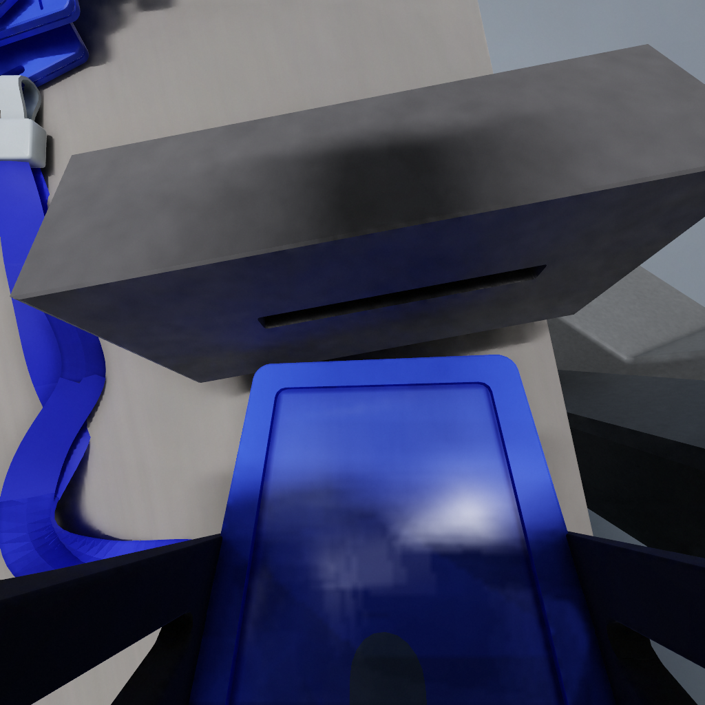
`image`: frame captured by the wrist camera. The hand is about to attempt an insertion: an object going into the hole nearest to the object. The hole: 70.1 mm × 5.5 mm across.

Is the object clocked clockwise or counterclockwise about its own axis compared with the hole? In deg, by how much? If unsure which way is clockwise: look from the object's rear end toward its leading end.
Counterclockwise, 2°
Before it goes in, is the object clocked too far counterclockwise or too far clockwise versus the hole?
counterclockwise
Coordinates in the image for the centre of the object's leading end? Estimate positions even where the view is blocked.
(377, 361)
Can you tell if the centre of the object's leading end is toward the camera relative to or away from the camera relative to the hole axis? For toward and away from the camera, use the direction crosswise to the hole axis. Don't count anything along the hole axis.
Away
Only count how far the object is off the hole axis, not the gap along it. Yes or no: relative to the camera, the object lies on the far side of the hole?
Yes
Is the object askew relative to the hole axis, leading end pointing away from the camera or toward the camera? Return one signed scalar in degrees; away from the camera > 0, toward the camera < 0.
7
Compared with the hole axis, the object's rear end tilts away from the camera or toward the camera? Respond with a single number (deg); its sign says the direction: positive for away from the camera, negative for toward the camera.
-7
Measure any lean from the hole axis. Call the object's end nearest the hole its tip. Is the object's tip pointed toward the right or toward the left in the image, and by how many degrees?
Toward the right, 9°
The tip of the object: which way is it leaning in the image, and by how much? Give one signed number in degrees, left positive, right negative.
-9°
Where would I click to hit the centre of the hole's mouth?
(400, 298)
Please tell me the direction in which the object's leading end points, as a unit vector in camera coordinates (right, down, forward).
[0.02, -0.88, 0.47]
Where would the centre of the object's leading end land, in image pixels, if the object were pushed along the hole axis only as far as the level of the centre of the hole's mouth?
(370, 328)
